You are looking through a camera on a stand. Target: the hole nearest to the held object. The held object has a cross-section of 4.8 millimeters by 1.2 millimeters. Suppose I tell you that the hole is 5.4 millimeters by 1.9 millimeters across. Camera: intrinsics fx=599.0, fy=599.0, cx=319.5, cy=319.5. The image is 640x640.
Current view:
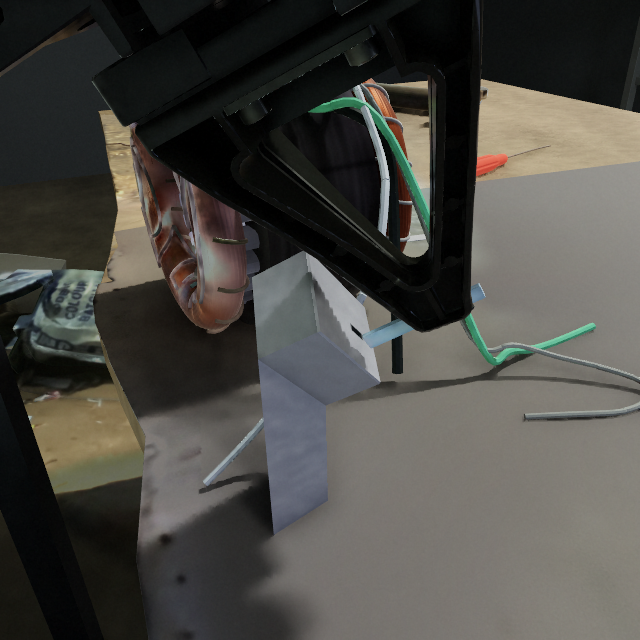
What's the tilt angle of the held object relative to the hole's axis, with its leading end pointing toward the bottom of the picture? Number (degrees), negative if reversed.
0

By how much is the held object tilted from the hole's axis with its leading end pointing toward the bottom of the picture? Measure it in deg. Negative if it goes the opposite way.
0

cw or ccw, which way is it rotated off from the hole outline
cw

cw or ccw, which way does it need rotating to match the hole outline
ccw

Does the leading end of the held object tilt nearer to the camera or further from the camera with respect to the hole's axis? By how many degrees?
0°

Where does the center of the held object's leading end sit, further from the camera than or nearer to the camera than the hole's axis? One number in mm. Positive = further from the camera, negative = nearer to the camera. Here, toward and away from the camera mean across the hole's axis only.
-4

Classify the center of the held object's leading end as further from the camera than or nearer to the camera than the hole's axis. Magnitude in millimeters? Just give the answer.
nearer, 4 mm

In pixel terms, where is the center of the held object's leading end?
(366, 341)

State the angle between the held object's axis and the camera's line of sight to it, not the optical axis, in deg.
72°

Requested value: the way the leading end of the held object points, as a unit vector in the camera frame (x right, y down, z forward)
[-0.84, 0.40, 0.36]

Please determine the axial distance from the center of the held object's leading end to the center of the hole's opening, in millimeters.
3 mm

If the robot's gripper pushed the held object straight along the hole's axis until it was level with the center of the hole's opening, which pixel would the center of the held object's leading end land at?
(356, 345)
